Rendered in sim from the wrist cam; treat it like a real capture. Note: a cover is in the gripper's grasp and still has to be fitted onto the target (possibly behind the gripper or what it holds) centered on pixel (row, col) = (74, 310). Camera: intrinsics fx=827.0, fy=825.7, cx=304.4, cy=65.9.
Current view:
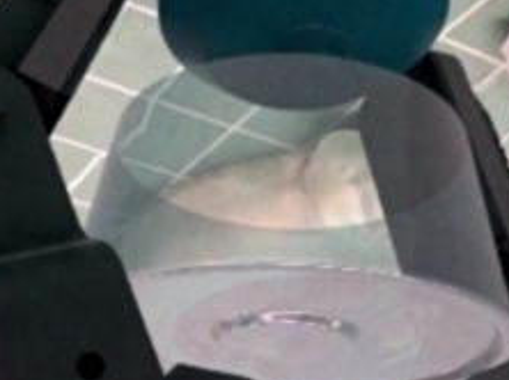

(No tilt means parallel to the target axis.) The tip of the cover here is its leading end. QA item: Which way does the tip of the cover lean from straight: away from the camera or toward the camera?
The tip leans 3° toward the camera.

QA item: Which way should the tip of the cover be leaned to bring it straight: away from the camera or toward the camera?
The tip should be leaned 3° away from the camera.

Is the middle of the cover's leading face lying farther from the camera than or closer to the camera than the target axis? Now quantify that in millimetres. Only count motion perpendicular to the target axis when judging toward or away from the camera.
5.4 mm farther

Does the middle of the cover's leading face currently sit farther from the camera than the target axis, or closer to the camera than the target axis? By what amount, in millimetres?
5.4 mm farther

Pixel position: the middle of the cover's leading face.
[291, 155]

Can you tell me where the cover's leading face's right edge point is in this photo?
[468, 155]

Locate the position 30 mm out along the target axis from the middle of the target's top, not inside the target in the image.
[328, 275]

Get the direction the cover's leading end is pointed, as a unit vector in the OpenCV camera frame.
[0.02, -0.82, 0.58]

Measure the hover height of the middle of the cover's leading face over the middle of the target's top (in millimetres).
9.7

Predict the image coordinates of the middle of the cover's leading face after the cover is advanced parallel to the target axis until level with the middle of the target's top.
[287, 99]
